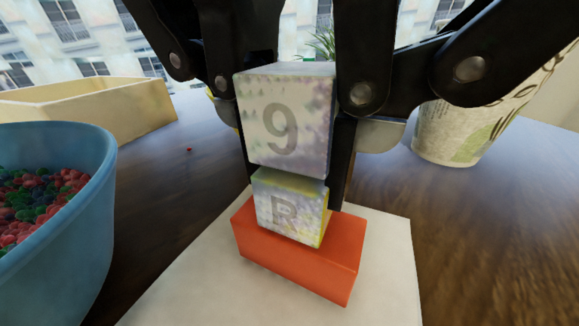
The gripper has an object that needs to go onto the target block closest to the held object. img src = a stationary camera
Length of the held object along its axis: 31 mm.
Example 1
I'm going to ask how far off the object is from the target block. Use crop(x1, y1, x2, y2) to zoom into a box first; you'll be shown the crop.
crop(190, 10, 400, 220)
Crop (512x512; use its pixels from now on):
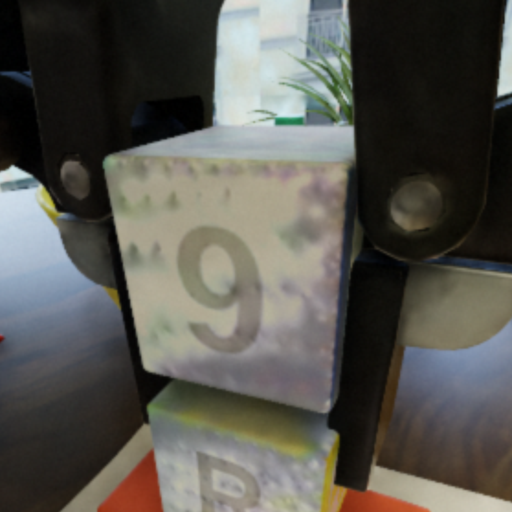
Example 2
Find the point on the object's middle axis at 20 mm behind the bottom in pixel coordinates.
(266, 222)
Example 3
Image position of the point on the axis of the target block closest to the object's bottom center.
(267, 352)
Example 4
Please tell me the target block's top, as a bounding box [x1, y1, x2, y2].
[142, 322, 375, 459]
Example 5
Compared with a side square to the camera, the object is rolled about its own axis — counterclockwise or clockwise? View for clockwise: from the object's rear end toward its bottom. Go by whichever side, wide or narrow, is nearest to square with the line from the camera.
Clockwise
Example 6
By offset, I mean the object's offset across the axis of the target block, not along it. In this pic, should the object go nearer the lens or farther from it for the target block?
Nearer
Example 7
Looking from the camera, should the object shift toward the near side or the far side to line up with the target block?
Near side
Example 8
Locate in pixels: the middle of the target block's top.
(267, 376)
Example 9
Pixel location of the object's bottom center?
(267, 344)
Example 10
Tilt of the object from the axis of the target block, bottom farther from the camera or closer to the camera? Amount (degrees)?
0°
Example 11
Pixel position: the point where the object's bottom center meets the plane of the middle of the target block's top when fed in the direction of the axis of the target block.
(267, 369)
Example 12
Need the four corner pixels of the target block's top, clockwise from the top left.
(142, 404), (227, 322), (375, 352), (327, 459)
